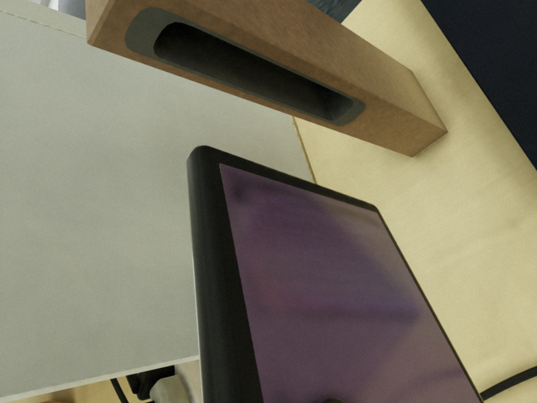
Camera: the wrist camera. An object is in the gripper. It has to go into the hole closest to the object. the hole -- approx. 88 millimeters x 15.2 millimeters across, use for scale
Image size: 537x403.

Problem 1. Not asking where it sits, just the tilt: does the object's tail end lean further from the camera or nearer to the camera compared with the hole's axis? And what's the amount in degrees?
17° nearer
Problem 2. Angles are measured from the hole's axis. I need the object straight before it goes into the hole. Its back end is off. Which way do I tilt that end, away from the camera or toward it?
Away from the camera.
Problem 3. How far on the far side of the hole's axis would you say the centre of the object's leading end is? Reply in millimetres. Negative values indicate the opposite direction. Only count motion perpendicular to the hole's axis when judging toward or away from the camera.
16
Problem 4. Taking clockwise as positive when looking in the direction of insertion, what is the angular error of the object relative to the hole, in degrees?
-2°
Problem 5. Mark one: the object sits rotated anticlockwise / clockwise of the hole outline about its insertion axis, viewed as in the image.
anticlockwise
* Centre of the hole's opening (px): (272, 82)
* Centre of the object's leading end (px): (294, 183)
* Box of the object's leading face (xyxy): [185, 139, 374, 215]
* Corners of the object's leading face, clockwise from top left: (197, 139), (374, 202), (363, 215), (185, 158)
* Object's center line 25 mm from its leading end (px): (313, 235)
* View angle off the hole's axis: 48°
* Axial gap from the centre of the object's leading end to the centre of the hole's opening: 36 mm
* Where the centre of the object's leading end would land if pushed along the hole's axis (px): (270, 110)
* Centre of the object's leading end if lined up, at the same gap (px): (299, 159)
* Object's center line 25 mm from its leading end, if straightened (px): (315, 246)
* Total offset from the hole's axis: 16 mm
